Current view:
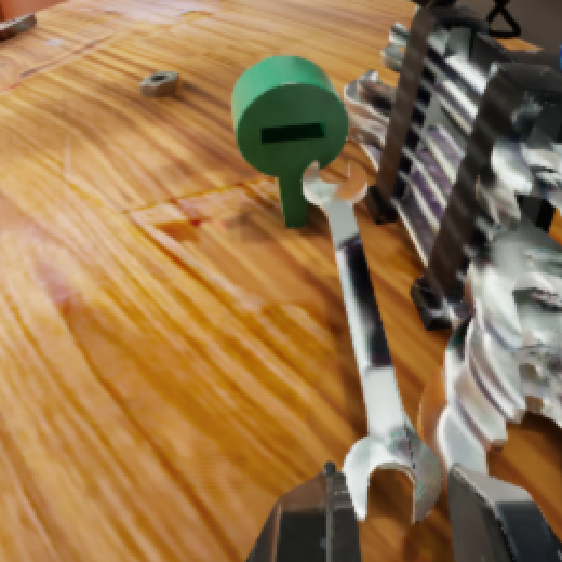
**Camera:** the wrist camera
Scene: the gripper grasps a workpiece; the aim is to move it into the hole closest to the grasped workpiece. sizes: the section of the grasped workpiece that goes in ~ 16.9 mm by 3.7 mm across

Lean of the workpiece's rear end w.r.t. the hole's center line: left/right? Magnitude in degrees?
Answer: 6° left
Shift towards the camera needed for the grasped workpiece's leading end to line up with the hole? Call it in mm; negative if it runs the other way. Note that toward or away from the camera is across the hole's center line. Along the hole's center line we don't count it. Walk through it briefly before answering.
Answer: Leading end at (331, 164), hole at (293, 132)
Gap along the axis ≈ 12.2 mm
Pushed straight in, it lands at (323, 144)
Its miss has a component of 20.7 px away from the camera
Scale that way ≈ 2.93 px/mm
Offset = 20.7 / 2.93 = 7.1 mm
=> 7.1
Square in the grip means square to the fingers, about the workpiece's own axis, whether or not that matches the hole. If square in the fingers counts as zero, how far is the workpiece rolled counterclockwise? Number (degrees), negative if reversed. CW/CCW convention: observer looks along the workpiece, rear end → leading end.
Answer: 1
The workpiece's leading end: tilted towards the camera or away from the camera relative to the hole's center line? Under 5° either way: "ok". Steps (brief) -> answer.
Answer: If it were straight, the workpiece would be seen about 32° from end-on
It's seen about 40° from end-on
Its rear end leans 40 - 32 = 8° away from the camera, so its leading end points towards the camera
=> towards
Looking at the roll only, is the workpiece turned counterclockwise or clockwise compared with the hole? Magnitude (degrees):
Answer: 3° counterclockwise
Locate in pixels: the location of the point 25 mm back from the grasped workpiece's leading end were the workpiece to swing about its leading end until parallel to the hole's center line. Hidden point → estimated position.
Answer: (351, 214)
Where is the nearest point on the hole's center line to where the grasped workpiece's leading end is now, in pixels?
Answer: (300, 152)
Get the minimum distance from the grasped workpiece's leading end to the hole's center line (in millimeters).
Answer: 9.7
